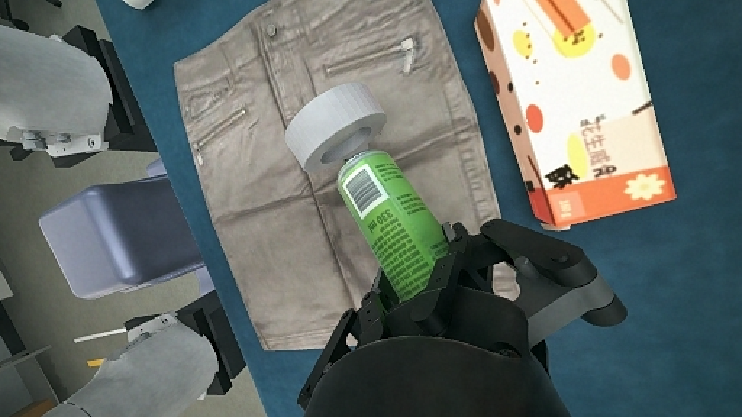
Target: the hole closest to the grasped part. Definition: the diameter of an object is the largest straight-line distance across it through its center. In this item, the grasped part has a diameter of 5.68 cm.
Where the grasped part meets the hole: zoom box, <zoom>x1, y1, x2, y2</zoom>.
<zoom>250, 90, 490, 330</zoom>
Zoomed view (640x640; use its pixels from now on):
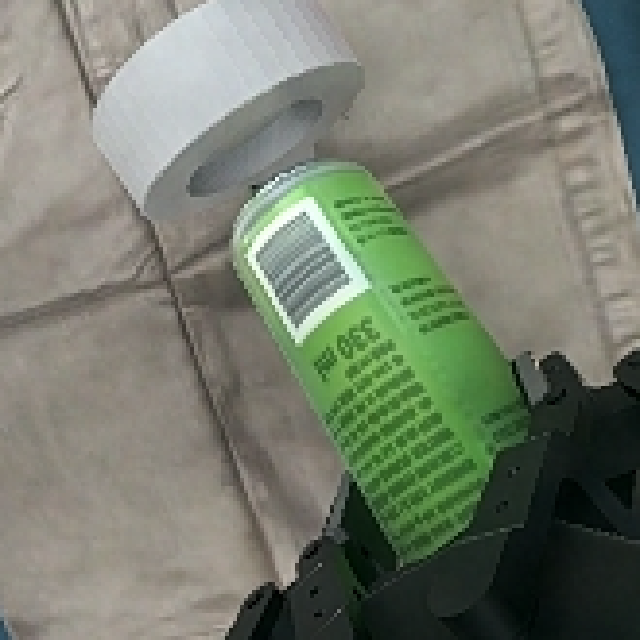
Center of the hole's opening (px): (256,150)
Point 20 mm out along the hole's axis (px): (286,196)
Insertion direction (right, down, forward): [-0.54, -0.84, -0.02]
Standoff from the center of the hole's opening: 26.3 mm
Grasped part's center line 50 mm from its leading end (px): (366,319)
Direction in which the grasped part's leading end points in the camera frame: [-0.48, -0.79, 0.38]
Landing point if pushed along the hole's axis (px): (253,145)
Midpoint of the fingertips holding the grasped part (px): (453,440)

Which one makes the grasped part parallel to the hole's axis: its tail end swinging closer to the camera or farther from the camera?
Farther

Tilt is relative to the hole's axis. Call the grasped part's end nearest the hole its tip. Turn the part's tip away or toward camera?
toward

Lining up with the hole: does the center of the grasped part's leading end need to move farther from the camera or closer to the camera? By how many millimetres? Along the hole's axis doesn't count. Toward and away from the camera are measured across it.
Unclear from this view: probably between 7.0 mm closer and 15.0 mm farther. I'd look again from closer, or from another side.
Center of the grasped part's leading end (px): (294,207)
